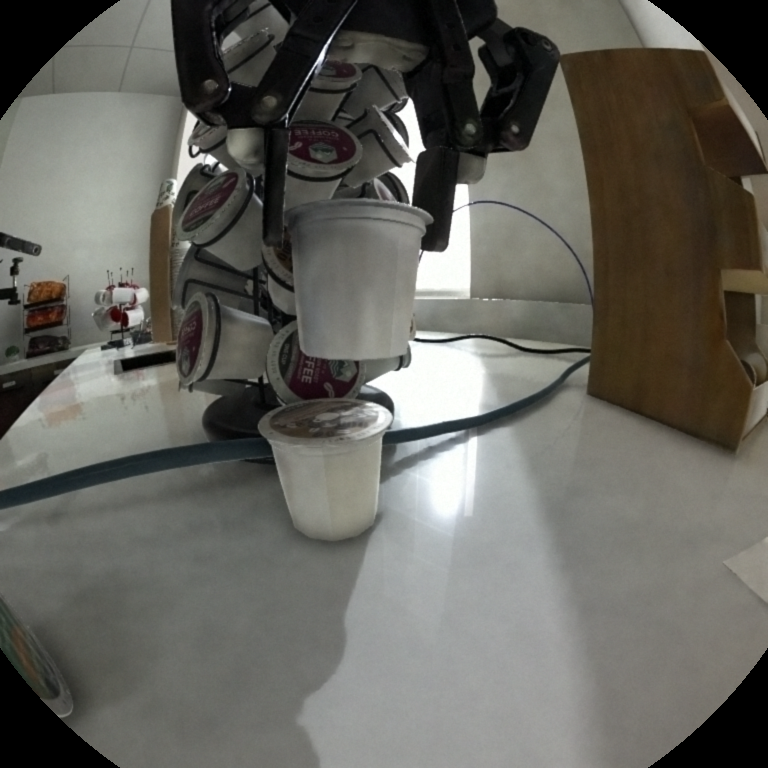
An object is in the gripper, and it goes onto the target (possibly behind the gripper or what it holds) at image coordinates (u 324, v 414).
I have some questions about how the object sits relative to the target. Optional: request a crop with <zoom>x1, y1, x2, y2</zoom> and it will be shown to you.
<zoom>200, 210, 550, 560</zoom>
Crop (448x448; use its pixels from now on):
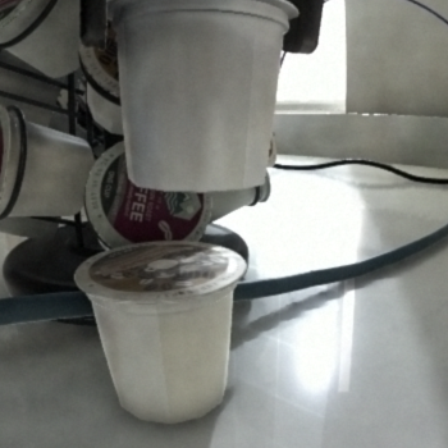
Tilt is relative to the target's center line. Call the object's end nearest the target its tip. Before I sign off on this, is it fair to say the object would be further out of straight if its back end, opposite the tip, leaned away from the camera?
No
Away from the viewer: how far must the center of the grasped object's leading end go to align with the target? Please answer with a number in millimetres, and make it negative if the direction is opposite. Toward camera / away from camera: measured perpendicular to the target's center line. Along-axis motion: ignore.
4.7
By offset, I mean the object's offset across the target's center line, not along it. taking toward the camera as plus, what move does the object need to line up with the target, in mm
-4.7 mm
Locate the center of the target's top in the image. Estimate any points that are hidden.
(159, 262)
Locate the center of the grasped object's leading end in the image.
(197, 179)
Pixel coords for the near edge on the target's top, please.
(157, 297)
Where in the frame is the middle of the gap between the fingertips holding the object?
(197, 52)
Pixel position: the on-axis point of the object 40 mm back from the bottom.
(200, 29)
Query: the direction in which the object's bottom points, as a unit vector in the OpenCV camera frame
[-0.02, 0.96, 0.28]
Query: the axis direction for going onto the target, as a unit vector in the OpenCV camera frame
[0.01, 0.97, 0.24]
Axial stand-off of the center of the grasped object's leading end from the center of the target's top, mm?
24.4 mm
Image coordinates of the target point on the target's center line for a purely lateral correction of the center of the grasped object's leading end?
(154, 179)
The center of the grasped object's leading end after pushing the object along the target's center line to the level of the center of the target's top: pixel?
(200, 265)
